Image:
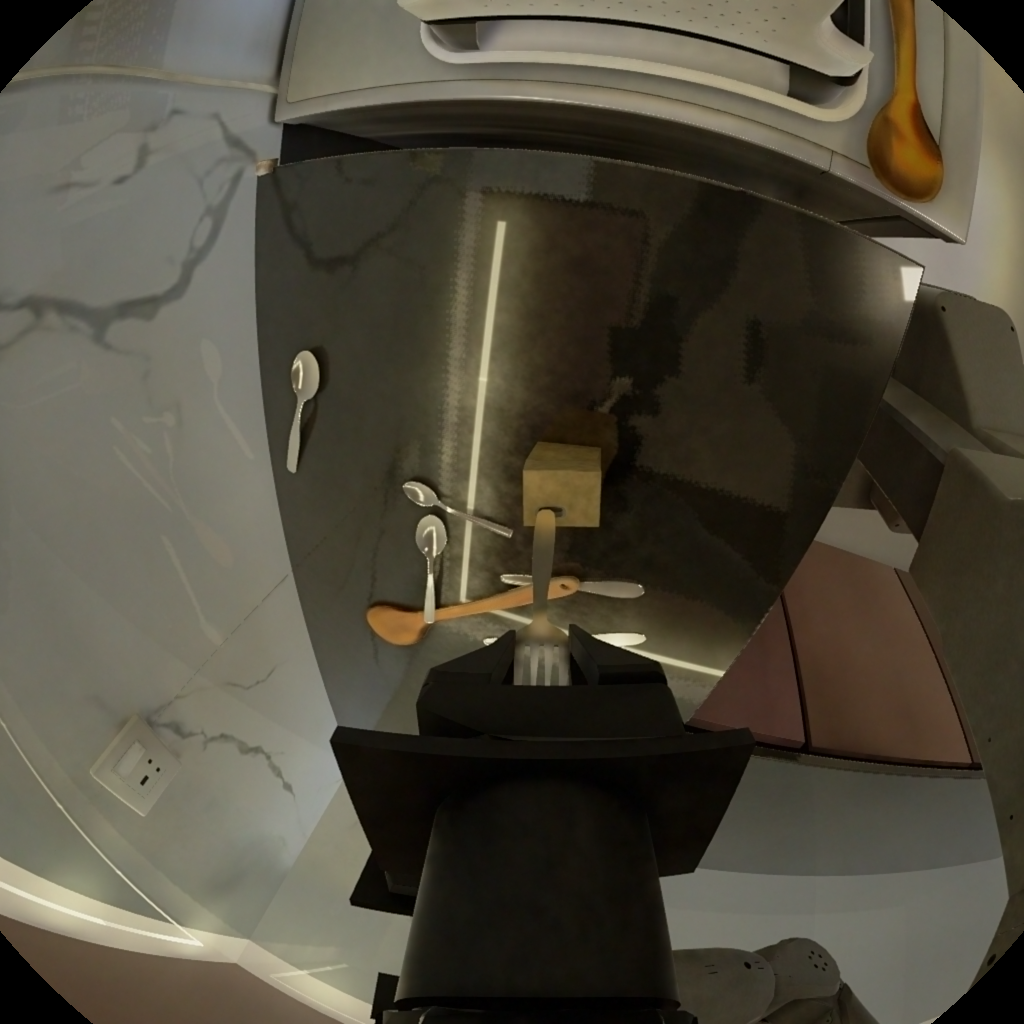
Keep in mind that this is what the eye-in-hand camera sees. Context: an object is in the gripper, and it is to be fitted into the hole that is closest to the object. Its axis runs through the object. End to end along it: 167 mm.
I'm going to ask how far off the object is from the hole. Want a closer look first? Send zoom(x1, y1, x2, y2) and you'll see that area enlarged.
zoom(500, 470, 600, 570)
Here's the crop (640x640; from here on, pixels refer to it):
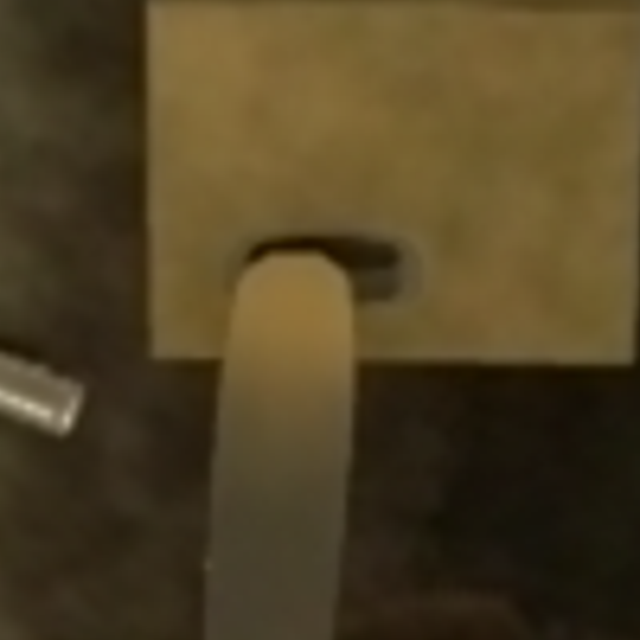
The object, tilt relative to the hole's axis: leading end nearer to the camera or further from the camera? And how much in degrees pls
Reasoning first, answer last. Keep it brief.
If it were straight, the object would be seen about 17° from end-on
It's seen about 30° from end-on
Its rear end leans 30 - 17 = 13° further from the camera, so its leading end points nearer to the camera
Final answer: nearer, 13°
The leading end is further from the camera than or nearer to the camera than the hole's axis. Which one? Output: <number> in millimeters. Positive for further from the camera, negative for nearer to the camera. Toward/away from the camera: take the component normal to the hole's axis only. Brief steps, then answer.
Leading end at (295, 257), hole at (323, 270)
Gap along the axis ≈ 5.2 mm
Pushed straight in, it lands at (295, 242)
Its miss has a component of 27.1 px nearer to the camera
Scale that way ≈ 8.78 px/mm
Offset = 27.1 / 8.78 = 3.1 mm
Final answer: -3.1
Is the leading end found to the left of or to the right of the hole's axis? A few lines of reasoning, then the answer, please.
Leading end at (295, 257), hole at (323, 270)
Gap along the axis ≈ 5.2 mm
Pushed straight in, it lands at (295, 242)
Its miss has a component of 28.6 px to the left
Scale that way ≈ 9.19 px/mm
Offset = 28.6 / 9.19 = 3.1 mm
Final answer: left
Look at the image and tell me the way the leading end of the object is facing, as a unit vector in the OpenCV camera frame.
[0.08, -0.50, 0.86]
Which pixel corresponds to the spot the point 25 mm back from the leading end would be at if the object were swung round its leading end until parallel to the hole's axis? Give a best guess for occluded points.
(292, 332)
